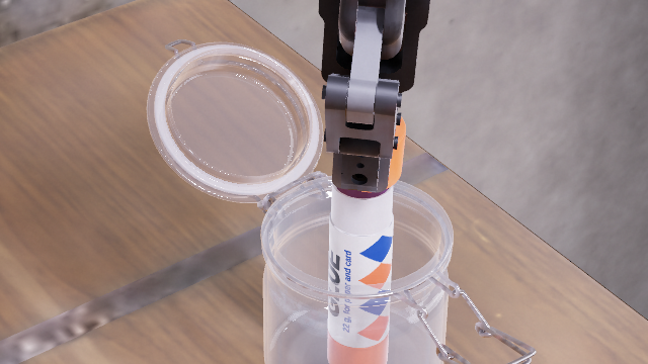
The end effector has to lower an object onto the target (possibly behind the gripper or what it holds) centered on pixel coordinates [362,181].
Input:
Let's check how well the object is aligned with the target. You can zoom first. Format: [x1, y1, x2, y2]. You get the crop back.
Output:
[300, 110, 440, 250]
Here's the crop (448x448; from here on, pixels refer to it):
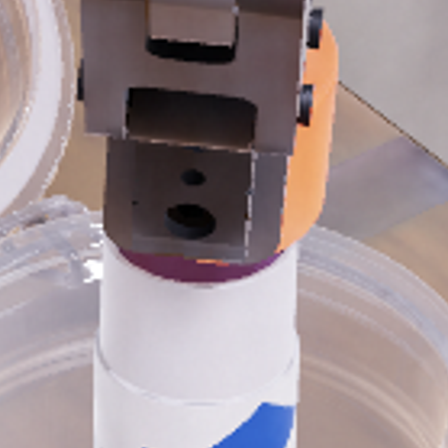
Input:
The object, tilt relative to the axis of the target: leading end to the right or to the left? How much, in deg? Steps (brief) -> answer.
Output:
Leading end at [217, 183]
10 mm back along its center line: [223, 129]
If it were straight, that would be at [219, 118]
The difference has a component of 3.9 px to the right
At about 7.95 px/mm, that's 3.9 / 7.95 = 0.5 mm
Its rear end leans asin(0.5 / 10) = 3° that way, so its leading end points to the left
=> 3° left
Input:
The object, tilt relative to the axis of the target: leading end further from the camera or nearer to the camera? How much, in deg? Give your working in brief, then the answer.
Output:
Leading end at [217, 183]
10 mm back along its center line: [223, 129]
If it were straight, that would be at [219, 118]
The difference has a component of 9.5 px nearer to the camera
At about 4.66 px/mm, that's 9.5 / 4.66 = 2.0 mm
Its rear end leans asin(2.0 / 10) = 12° that way, so its leading end points further from the camera
=> 12° further
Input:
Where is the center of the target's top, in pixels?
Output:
[200, 228]
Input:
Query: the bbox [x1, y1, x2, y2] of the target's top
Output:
[103, 170, 297, 287]
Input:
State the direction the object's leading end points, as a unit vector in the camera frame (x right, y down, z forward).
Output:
[-0.05, 0.66, 0.75]
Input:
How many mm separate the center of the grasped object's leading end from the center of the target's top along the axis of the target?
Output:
7.4 mm
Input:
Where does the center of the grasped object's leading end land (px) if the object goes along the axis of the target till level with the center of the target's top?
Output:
[216, 230]
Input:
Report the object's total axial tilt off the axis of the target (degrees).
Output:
12
